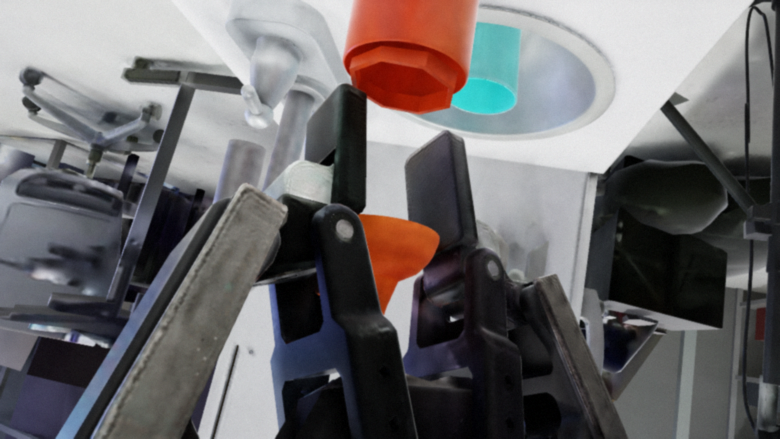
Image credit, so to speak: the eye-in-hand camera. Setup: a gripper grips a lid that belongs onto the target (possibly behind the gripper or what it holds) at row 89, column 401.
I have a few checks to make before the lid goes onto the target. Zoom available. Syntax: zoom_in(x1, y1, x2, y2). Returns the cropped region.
zoom_in(250, 0, 550, 300)
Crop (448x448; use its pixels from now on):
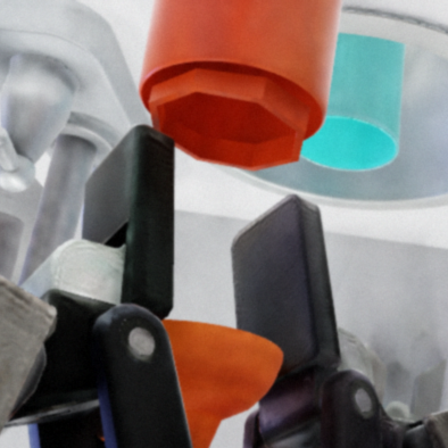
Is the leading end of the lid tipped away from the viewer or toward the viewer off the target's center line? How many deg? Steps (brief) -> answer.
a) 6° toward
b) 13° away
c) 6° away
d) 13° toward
If it were straight, the lid would be seen about 80° from end-on
It's seen about 74° from end-on
Its rear end leans 80 - 74 = 6° toward the viewer, so its leading end points away from the viewer
Final answer: c
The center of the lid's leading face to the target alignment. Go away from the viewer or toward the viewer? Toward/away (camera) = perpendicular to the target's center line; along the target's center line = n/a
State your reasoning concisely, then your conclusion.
Leading end at (189, 346), target at (226, 133)
Gap along the axis ≈ 37.3 mm
Pushed straight on, it lands at (228, 164)
Its miss has a component of 29.5 px away from the viewer
Scale that way ≈ 2.35 px/mm
Offset = 29.5 / 2.35 = 12.6 mm
Final answer: toward
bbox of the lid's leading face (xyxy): [94, 314, 282, 371]
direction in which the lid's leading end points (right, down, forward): [0.11, -0.95, 0.31]
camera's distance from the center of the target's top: 13.5 cm
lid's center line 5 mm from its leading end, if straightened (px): (183, 372)
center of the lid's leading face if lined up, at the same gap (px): (182, 331)
